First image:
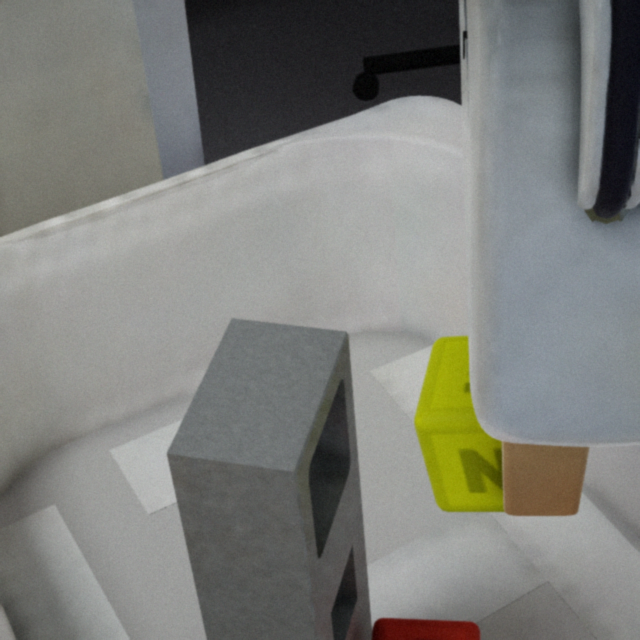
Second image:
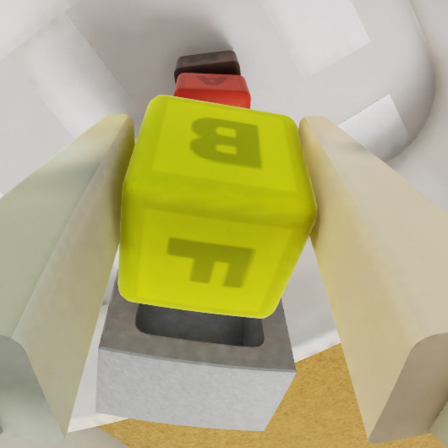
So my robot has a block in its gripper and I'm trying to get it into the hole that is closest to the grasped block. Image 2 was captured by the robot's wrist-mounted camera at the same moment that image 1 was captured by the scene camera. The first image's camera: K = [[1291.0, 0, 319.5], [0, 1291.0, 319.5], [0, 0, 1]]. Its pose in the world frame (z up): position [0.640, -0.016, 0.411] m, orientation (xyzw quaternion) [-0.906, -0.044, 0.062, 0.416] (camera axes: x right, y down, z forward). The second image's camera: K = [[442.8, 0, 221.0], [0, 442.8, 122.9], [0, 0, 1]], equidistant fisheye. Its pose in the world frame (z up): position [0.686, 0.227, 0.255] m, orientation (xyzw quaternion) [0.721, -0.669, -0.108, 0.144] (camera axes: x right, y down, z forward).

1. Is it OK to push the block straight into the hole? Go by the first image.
No. Tilt the block's tail end 8° down in the image and 7° farther from the camera, pivoting on its leading end. Shift the block 15.4 mm down in the image and 8.3 mm farther from the camera. Then slide it straight in.
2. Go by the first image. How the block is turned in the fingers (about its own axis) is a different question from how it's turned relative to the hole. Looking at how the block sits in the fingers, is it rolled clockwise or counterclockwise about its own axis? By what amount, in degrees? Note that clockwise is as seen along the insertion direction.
1° clockwise
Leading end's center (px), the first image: (434, 424)
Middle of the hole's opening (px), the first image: (330, 468)
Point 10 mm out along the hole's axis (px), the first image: (366, 473)
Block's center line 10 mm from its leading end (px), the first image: (471, 423)
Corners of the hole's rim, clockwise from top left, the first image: (343, 373), (351, 466), (318, 564), (307, 470)
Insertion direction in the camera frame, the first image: [-0.96, -0.11, 0.24]
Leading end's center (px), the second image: (198, 258)
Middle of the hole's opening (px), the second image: (200, 297)
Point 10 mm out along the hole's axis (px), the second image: (207, 273)
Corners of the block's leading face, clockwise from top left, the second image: (141, 203), (262, 221), (270, 322), (118, 303)
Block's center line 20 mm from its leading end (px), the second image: (213, 197)
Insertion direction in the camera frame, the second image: [-0.21, 0.92, 0.34]
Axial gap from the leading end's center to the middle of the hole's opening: 27.7 mm
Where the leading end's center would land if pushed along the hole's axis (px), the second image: (180, 334)
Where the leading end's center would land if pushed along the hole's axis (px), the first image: (331, 410)
